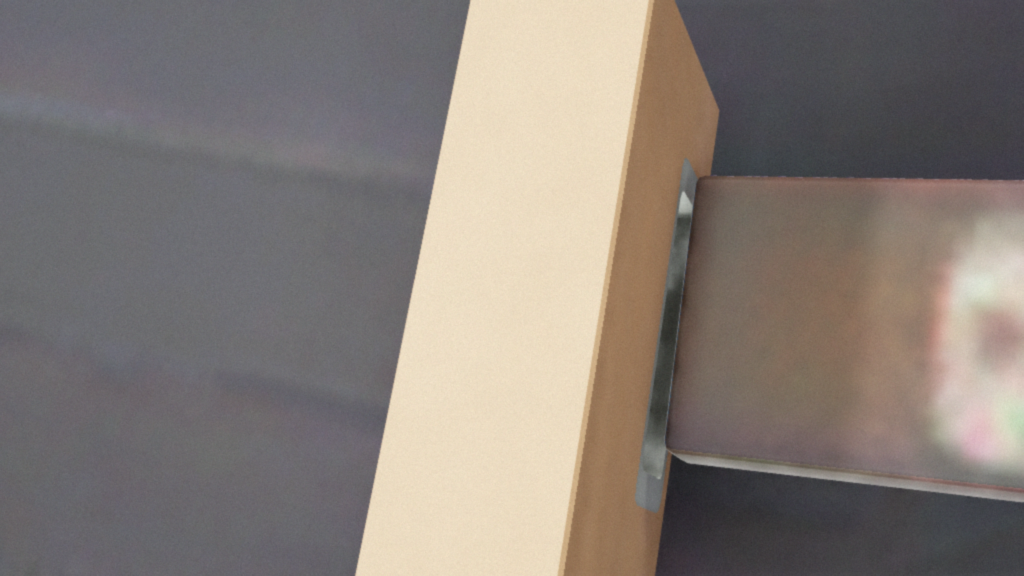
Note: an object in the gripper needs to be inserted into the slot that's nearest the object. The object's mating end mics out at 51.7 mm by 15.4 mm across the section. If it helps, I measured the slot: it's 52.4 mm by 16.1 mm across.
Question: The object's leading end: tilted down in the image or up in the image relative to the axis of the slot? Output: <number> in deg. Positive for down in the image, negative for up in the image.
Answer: +1
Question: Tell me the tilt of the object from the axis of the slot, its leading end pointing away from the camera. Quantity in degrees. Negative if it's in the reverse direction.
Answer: +1
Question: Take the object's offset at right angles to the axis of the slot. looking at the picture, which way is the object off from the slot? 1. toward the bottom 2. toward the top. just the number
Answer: 2
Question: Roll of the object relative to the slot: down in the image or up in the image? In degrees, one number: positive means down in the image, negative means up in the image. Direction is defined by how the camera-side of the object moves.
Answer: 0
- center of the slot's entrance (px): x=671, y=334
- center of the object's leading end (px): x=685, y=317
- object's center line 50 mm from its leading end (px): x=980, y=337
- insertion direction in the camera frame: [-0.92, -0.07, 0.37]
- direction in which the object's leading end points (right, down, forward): [-0.92, -0.06, 0.39]
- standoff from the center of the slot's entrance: 3 mm
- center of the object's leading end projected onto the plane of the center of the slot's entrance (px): x=671, y=316
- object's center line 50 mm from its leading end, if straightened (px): x=979, y=342
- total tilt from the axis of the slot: 1°
